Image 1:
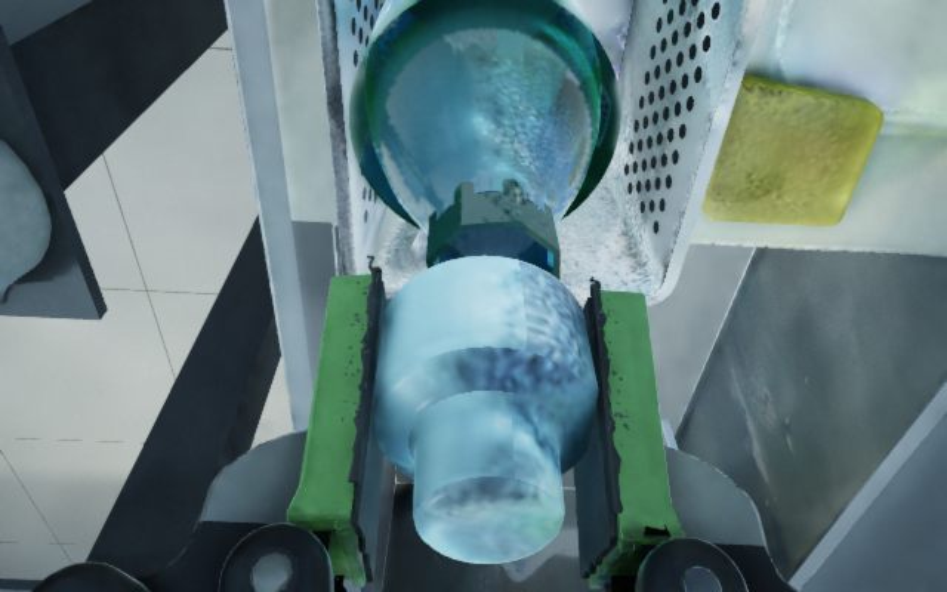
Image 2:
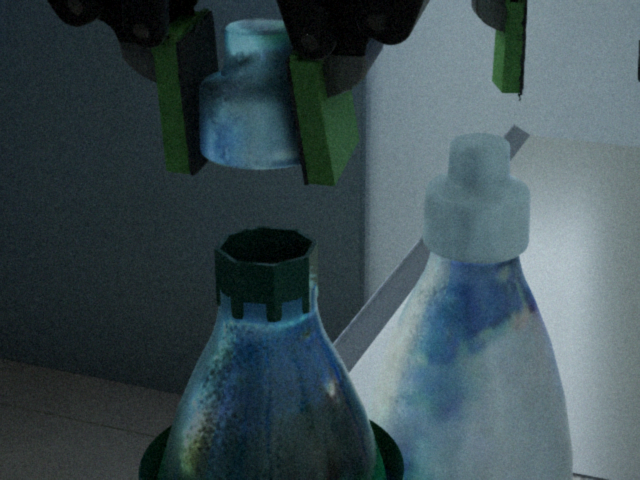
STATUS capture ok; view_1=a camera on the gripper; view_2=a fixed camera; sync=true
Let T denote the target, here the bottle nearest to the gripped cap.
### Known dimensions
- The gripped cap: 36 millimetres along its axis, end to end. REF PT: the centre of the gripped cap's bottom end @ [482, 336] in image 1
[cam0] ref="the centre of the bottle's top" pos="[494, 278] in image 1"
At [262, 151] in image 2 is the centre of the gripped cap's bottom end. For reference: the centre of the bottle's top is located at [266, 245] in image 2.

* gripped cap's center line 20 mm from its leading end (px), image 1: [485, 428]
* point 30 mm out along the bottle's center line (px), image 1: [501, 384]
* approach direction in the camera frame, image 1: [-0.01, -0.63, 0.78]
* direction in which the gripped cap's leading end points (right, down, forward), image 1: [-0.01, -0.61, 0.79]
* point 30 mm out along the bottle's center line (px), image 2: [264, 144]
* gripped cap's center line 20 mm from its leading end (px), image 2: [260, 82]
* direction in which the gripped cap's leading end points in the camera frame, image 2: [0.00, 0.93, 0.37]
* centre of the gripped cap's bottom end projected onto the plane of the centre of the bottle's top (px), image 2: [264, 235]
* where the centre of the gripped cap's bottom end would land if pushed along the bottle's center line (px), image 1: [479, 251]
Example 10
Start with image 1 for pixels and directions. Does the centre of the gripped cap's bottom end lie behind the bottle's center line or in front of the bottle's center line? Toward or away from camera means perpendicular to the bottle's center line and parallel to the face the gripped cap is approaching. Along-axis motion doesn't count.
in front
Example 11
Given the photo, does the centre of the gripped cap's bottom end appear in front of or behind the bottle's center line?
in front
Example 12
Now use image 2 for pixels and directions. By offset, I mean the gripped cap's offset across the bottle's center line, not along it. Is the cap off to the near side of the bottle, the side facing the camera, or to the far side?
far
